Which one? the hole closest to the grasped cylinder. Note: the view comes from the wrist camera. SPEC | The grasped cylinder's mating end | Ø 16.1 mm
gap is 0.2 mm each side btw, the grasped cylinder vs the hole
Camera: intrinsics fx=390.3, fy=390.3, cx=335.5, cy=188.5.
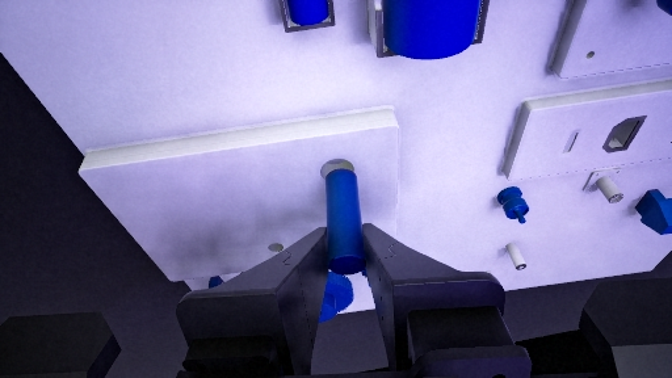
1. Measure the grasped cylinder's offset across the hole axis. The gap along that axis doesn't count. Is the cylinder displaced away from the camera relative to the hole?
Yes
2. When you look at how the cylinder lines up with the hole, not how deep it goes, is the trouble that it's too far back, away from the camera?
Yes
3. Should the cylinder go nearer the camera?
Yes
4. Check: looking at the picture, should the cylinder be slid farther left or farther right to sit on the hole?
Farther left
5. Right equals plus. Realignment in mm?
-1 mm
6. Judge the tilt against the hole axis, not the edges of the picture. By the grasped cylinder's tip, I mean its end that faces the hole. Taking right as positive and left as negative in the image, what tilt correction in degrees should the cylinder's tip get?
-3°
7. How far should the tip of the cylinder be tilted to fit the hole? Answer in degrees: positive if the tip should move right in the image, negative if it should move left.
-3°
